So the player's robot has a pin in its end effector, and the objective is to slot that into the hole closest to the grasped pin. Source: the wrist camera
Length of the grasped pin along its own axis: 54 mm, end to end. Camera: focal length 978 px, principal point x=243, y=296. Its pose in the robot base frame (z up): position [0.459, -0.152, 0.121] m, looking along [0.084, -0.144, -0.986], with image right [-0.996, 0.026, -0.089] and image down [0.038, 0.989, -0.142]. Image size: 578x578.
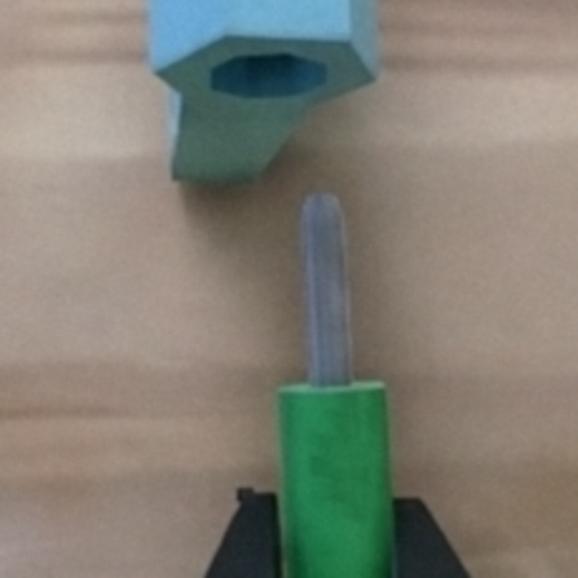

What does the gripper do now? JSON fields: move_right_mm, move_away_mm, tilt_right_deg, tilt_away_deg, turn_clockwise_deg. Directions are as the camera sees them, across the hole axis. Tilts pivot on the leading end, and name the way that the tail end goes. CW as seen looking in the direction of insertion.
{"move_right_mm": -6.0, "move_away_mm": -7.5, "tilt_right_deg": -1, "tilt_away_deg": -7, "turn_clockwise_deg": 0}
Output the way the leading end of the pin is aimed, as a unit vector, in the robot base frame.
[0.01, -0.99, 0.12]
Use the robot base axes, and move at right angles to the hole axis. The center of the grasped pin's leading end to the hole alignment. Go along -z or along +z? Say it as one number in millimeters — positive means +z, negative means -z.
7.7
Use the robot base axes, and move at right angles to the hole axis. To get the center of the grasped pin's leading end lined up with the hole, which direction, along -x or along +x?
+x
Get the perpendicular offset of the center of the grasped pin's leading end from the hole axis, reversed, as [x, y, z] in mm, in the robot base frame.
[5.8, 0.0, 7.7]
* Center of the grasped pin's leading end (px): x=321, y=194
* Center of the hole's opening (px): x=266, y=77
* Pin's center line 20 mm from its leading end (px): x=329, y=359
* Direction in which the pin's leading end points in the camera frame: [-0.05, -1.00, 0.02]
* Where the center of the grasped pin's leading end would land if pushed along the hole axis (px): x=317, y=97
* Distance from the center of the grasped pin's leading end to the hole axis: 9.6 mm
